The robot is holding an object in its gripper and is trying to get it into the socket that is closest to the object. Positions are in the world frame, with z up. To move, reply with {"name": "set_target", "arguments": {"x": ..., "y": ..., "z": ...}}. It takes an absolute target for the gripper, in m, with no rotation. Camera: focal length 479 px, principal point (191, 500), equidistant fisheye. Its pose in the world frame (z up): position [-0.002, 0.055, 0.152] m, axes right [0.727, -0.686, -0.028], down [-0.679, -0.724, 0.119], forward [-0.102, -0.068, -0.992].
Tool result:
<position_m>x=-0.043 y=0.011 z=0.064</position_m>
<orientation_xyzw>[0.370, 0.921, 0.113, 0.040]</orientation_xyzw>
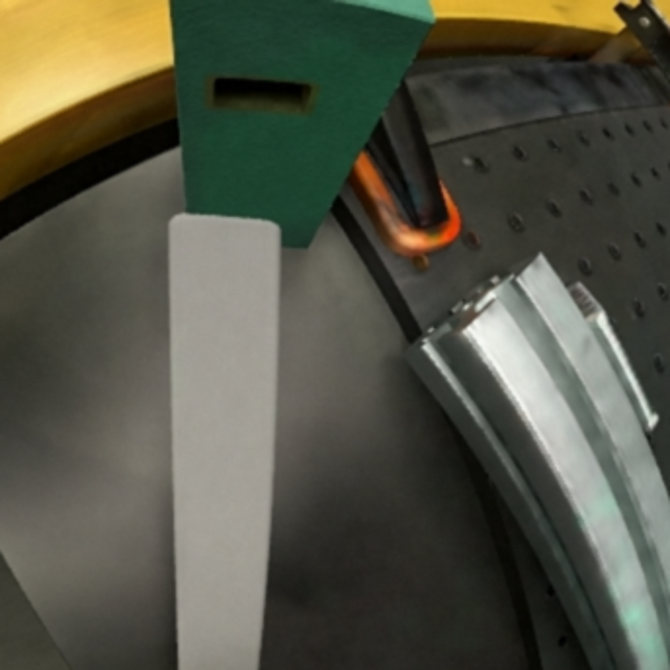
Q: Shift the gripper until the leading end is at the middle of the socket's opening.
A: {"name": "set_target", "arguments": {"x": -0.015, "y": 0.029, "z": 0.057}}
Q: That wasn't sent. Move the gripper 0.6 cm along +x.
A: {"name": "set_target", "arguments": {"x": -0.037, "y": 0.011, "z": 0.064}}
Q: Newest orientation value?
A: [0.370, 0.921, 0.113, 0.040]
